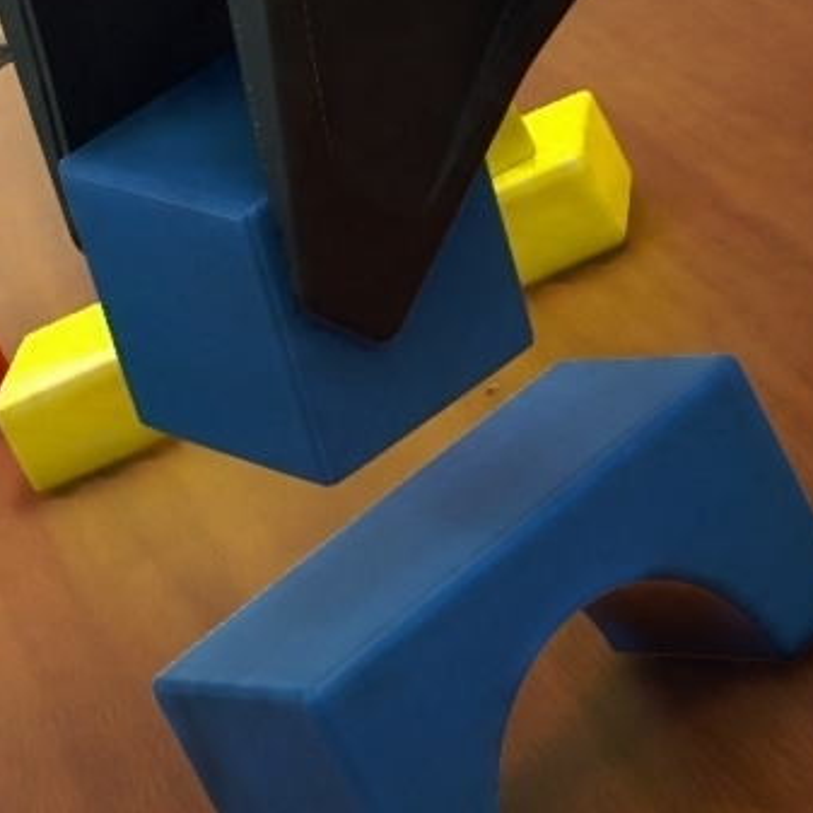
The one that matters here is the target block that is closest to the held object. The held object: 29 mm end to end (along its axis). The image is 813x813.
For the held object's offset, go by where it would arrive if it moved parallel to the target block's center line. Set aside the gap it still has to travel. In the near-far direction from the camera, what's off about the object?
It's too near the camera.
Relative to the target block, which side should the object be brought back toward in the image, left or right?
Right
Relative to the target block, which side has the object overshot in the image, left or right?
Left
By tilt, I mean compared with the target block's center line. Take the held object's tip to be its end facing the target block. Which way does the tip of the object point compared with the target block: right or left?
Left
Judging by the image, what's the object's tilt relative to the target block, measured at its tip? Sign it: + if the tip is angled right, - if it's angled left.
-9.7°
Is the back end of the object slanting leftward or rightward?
It slants rightward.
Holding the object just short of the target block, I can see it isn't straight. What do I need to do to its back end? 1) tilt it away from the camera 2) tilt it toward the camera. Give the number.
1
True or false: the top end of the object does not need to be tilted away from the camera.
False
